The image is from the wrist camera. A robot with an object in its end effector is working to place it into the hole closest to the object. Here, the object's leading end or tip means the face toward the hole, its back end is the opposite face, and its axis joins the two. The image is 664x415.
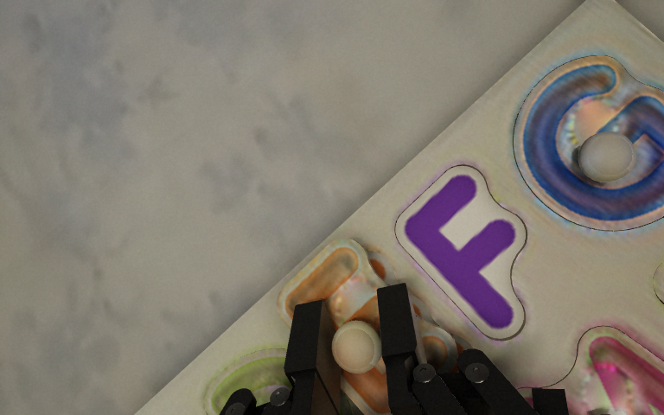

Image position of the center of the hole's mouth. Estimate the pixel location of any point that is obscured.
[387, 335]
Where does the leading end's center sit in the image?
[364, 326]
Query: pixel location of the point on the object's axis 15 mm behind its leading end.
[354, 334]
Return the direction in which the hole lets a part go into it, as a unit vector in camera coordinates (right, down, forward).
[0.22, 0.05, 0.97]
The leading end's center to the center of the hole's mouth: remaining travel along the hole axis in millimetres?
Hard to tell from nearly end-on: about 0 to 12 mm. A look from the side would settle it.
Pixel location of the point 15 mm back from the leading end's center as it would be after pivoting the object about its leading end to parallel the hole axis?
[354, 338]
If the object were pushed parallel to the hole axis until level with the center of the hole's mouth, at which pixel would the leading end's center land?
[368, 320]
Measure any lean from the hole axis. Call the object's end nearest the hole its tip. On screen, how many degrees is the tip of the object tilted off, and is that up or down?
3°, down
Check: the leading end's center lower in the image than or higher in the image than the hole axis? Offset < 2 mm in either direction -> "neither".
Higher
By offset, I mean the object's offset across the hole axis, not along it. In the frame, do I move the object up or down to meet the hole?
down
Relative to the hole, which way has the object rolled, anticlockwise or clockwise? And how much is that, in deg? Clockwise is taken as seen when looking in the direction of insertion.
Anticlockwise, 1°
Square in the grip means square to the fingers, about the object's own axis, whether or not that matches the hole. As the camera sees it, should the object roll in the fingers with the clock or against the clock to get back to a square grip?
with the clock
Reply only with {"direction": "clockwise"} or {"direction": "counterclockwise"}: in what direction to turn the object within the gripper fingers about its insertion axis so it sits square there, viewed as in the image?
{"direction": "clockwise"}
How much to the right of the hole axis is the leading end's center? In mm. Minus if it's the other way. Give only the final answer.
-5.3
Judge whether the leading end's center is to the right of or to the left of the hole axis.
Left
